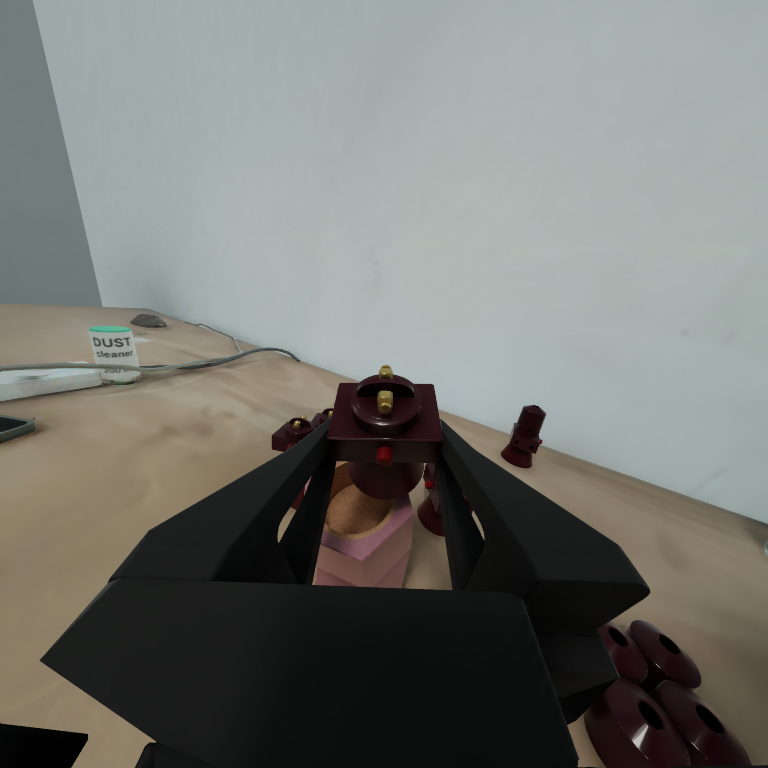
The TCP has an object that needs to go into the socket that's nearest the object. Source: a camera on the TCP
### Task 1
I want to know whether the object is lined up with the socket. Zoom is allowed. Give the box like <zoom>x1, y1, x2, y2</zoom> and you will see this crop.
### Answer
<zoom>230, 310, 550, 630</zoom>
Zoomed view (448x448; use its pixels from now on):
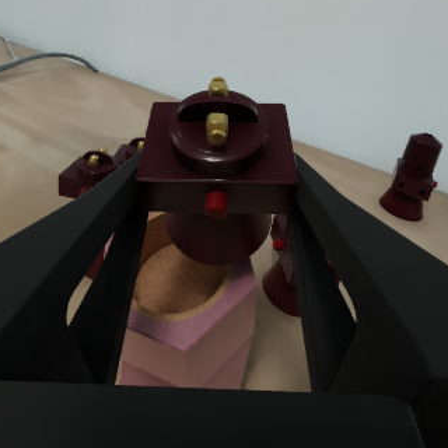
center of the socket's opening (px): (176, 255)
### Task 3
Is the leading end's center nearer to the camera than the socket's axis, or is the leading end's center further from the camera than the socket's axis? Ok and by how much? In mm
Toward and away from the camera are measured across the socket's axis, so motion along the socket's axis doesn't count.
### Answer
further, 7.4 mm
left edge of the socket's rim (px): (121, 264)
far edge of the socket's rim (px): (173, 211)
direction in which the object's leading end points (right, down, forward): [0.01, 0.72, 0.69]
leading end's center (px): (218, 211)
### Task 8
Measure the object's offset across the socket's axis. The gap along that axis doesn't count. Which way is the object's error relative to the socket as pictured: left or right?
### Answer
Right
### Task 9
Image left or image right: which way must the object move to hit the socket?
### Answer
Image left
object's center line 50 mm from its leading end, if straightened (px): (213, 116)
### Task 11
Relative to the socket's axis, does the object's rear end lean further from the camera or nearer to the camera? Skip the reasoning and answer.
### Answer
nearer
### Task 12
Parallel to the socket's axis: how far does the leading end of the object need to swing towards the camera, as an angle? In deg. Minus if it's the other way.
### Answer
8
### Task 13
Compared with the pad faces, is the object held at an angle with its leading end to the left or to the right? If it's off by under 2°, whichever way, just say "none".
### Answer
none
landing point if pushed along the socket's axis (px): (219, 233)
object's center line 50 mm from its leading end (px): (217, 131)
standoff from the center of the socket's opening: 15.7 mm
